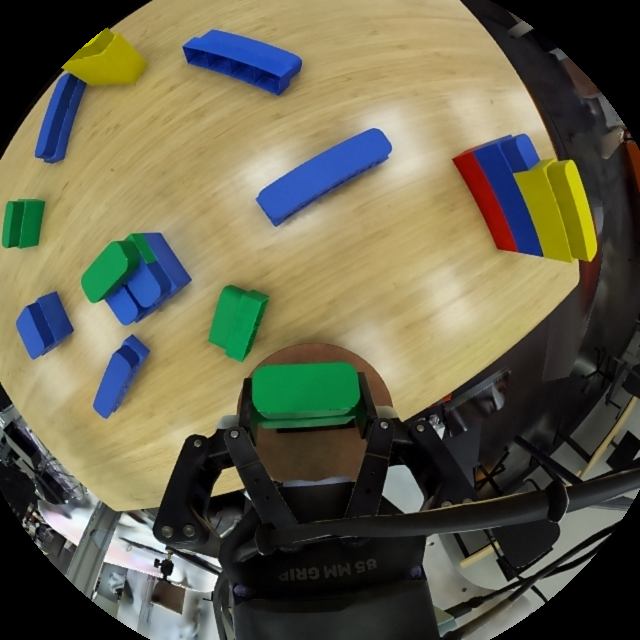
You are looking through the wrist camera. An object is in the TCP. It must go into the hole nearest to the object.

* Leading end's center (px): x=303, y=407

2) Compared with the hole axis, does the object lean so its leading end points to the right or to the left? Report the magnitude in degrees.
1° left
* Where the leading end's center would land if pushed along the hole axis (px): x=303, y=409

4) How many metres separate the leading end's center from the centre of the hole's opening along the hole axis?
Unclear from this far: roughly 0.0000 to 0.0100 m. A closer look would help.
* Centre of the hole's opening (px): x=316, y=410

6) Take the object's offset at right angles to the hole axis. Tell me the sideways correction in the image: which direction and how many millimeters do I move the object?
Right, 9.8 mm

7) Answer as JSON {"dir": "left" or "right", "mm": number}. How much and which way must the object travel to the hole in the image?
{"dir": "right", "mm": 9.8}

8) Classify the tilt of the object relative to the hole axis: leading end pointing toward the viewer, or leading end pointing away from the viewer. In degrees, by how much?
6° away

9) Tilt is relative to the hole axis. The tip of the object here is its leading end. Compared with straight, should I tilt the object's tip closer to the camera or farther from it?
Closer to the camera.
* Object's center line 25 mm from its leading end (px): x=304, y=400
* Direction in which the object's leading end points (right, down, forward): [-0.08, 0.52, 0.85]
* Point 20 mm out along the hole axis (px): x=317, y=402
